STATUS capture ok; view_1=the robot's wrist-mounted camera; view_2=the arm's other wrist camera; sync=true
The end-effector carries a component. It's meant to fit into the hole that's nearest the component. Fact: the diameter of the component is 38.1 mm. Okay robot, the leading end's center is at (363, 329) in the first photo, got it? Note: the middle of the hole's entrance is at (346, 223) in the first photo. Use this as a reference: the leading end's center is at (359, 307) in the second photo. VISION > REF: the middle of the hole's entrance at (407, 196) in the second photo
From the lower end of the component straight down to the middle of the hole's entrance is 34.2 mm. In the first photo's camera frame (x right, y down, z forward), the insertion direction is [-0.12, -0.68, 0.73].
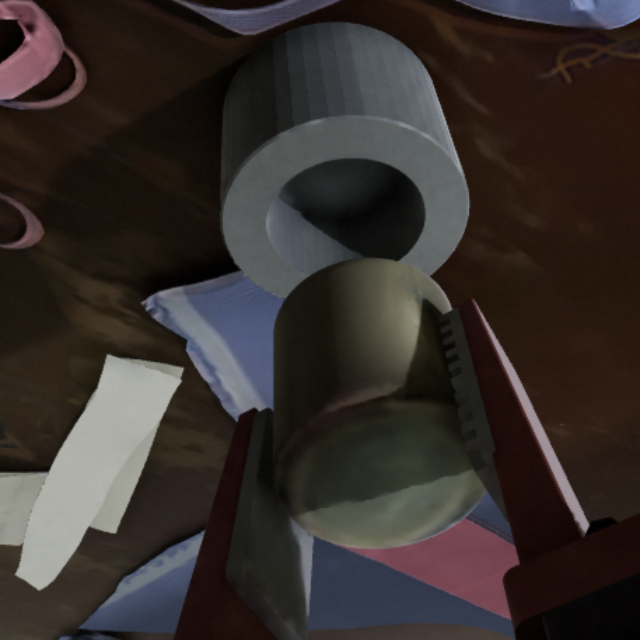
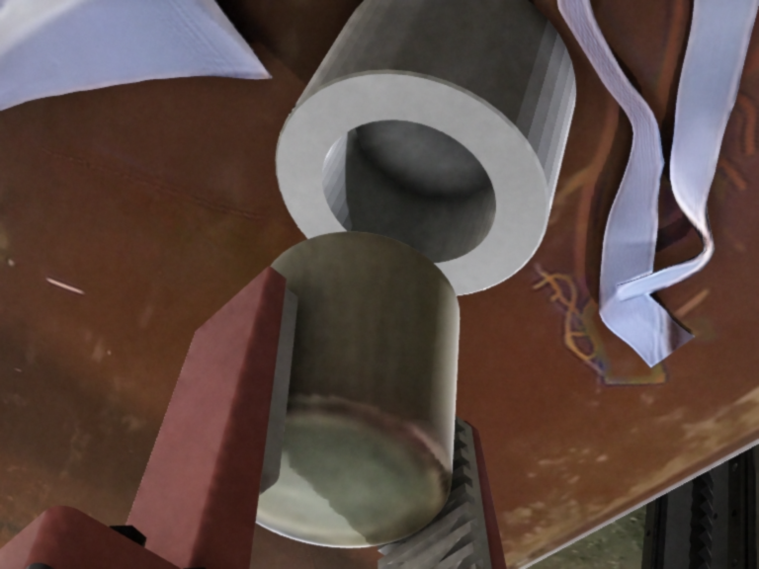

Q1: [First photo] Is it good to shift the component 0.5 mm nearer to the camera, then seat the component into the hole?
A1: No. Tilt the component's rear end 11° further from the camera, pivoting on its leading end. Then make that move, and push it straight in.

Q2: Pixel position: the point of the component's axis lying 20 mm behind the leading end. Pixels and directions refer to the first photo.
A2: (373, 394)

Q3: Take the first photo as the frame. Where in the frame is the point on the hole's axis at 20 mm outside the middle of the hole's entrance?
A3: (355, 281)

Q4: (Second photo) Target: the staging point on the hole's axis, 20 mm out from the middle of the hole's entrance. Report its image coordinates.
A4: (381, 257)

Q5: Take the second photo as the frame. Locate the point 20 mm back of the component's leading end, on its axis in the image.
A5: (346, 383)

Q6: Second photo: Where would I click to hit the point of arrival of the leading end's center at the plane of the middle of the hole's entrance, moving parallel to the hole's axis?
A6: (405, 197)

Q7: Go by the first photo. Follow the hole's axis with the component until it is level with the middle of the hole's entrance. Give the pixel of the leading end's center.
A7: (347, 224)
